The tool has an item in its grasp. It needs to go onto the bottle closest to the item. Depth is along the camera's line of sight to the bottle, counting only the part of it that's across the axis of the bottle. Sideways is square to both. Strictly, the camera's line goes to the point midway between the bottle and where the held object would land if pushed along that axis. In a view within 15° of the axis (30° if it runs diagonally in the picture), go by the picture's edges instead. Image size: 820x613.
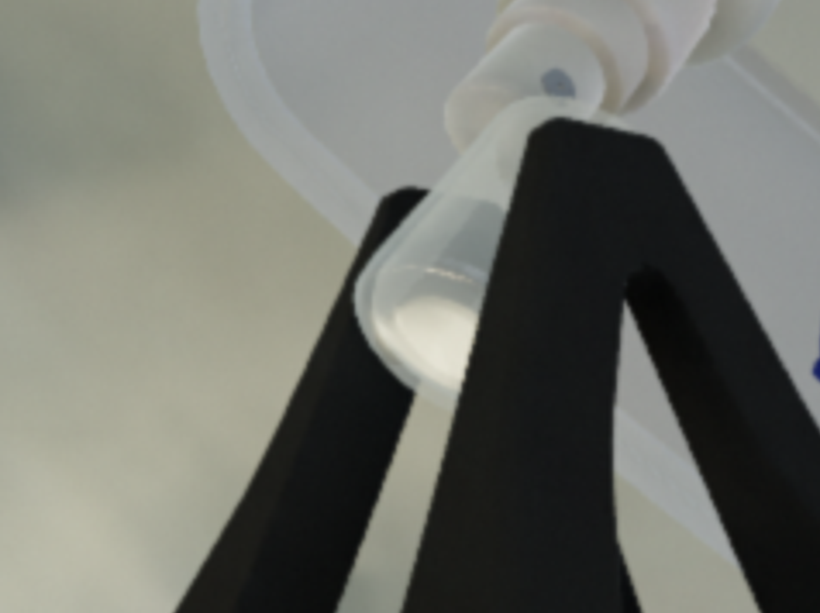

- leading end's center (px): [580, 177]
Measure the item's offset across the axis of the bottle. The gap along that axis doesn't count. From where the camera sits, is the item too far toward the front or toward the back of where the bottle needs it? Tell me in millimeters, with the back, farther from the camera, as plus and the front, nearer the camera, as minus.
-5.2 mm
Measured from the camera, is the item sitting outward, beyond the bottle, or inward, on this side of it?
Inward
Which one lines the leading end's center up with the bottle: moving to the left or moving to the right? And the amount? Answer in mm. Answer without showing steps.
left, 9.8 mm
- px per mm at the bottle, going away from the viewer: 6.6
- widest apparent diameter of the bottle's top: 123 px
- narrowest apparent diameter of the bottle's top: 88 px
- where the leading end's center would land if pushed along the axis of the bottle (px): [589, 164]
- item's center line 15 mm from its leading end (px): [511, 268]
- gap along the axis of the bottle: 2.4 mm
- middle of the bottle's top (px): [495, 135]
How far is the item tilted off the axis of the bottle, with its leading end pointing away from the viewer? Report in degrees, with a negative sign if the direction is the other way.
-4
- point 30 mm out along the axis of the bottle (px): [343, 300]
